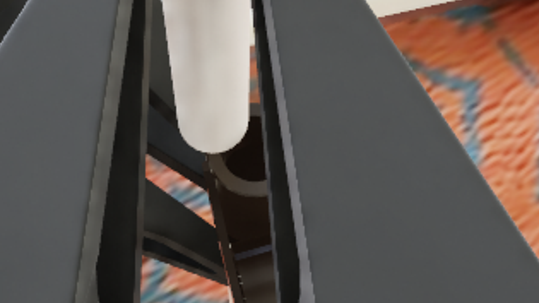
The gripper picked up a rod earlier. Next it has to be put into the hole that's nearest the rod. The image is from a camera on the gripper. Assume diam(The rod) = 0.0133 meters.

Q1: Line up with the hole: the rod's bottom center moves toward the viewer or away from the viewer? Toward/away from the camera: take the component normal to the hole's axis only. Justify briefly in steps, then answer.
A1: Bottom at x=213, y=118, hole at x=254, y=148
Gap along the axis ≈ 13.1 mm
Pushed straight in, it lands at x=214, y=142
Its miss has a component of 7.1 px away from the viewer
Scale that way ≈ 4.85 px/mm
Offset = 7.1 / 4.85 = 1.5 mm
So: toward
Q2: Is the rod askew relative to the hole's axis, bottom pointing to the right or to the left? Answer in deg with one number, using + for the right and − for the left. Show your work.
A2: Bottom at x=213, y=118
50 mm back along its center line: x=206, y=6
If it were straight, that would be at x=205, y=2
The difference has a component of 1.6 px to the right
At about 6.47 px/mm, that's 1.6 / 6.47 = 0.2 mm
Its rear end leans asin(0.2 / 50) = 0° that way
So: 0
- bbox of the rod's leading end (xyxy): [178, 86, 247, 152]
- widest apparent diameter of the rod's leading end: 70 px
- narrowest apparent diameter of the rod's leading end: 67 px
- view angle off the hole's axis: 19 deg
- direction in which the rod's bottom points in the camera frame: [-0.01, 0.52, 0.85]
